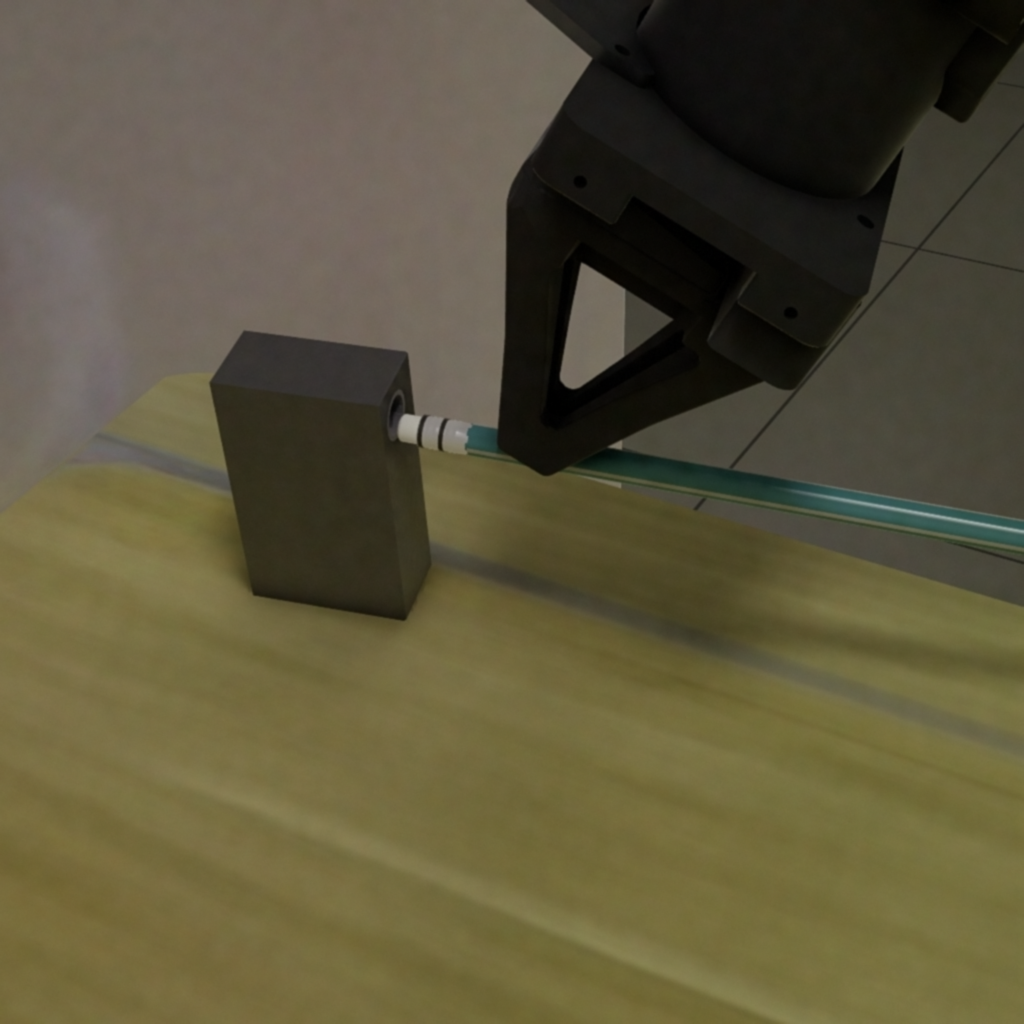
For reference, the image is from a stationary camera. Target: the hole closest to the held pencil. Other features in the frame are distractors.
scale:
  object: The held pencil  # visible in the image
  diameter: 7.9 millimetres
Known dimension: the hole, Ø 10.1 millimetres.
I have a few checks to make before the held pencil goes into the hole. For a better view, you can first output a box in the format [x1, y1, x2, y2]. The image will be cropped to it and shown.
[350, 340, 540, 530]
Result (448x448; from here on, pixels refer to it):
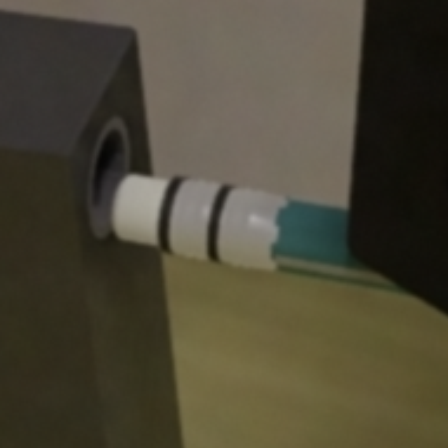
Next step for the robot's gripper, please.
Move the held pencil 3 mm up in the image and 4 mm away from the camera. Then guide it straight in.
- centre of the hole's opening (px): [108, 177]
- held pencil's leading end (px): [120, 205]
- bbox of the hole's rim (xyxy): [92, 128, 125, 227]
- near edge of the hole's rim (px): [93, 175]
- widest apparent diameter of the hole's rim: 99 px
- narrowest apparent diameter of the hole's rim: 31 px
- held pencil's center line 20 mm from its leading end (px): [310, 239]
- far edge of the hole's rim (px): [124, 180]
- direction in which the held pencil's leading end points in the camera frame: [-0.96, -0.18, 0.21]
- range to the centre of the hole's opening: 43.5 cm
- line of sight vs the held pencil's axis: 74°
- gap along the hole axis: 3 mm
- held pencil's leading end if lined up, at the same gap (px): [136, 181]
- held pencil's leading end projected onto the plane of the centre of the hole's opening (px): [92, 201]
